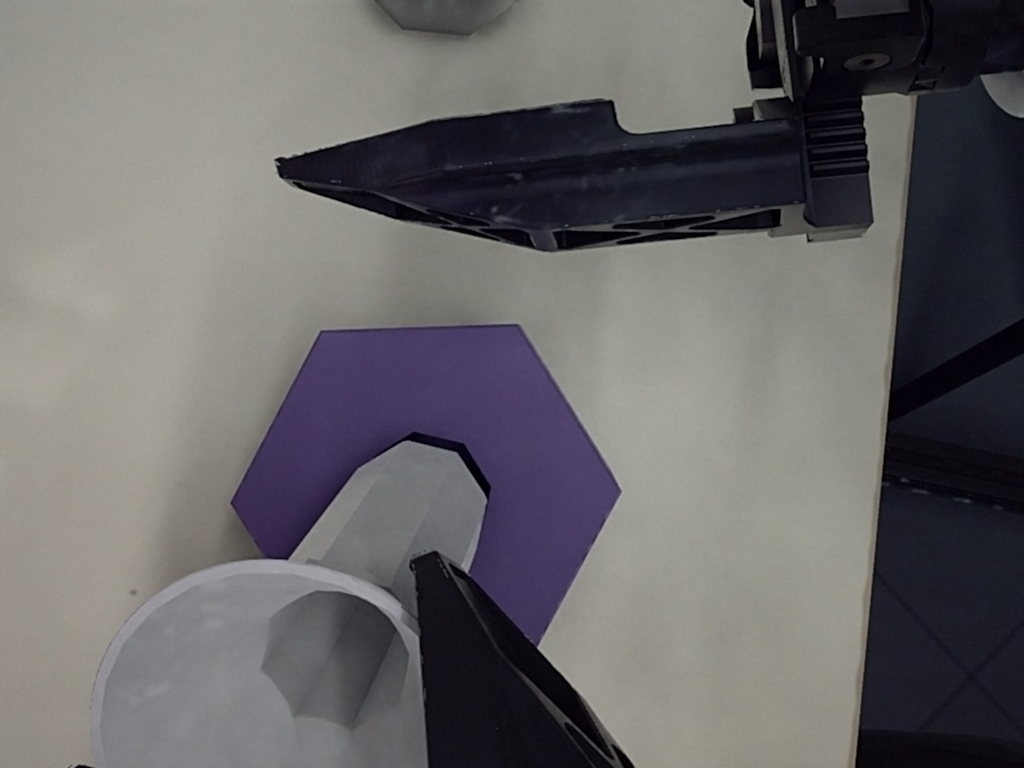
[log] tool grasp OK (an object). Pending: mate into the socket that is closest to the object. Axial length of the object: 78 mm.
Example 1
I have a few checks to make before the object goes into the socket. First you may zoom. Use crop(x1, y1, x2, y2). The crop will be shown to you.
crop(250, 358, 660, 768)
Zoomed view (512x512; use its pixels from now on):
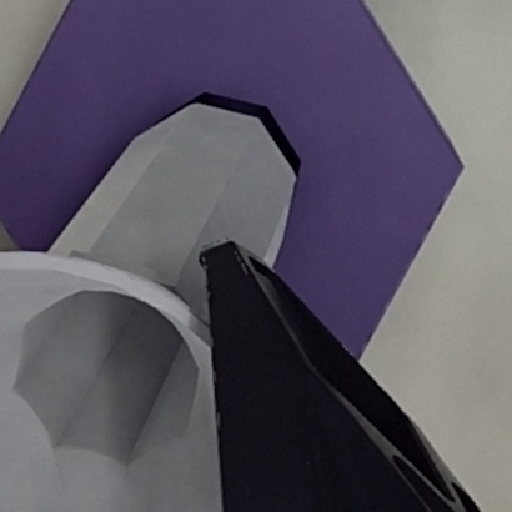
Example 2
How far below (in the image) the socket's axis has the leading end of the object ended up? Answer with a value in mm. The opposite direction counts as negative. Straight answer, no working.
-1.9
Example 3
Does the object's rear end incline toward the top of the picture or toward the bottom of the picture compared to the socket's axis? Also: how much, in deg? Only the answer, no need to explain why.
11° down
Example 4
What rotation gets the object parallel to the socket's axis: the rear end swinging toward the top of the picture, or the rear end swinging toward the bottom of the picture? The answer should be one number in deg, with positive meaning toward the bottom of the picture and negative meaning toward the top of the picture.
-11
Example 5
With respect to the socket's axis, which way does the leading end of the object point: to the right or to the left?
Right
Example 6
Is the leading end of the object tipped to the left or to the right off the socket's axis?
Right
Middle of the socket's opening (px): (218, 174)
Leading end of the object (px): (214, 179)
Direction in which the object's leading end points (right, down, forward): [0.11, -0.24, 0.96]
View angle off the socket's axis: 10°
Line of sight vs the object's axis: 23°
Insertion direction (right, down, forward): [0.02, -0.05, 1.00]
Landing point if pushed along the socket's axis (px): (226, 161)
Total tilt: 13°
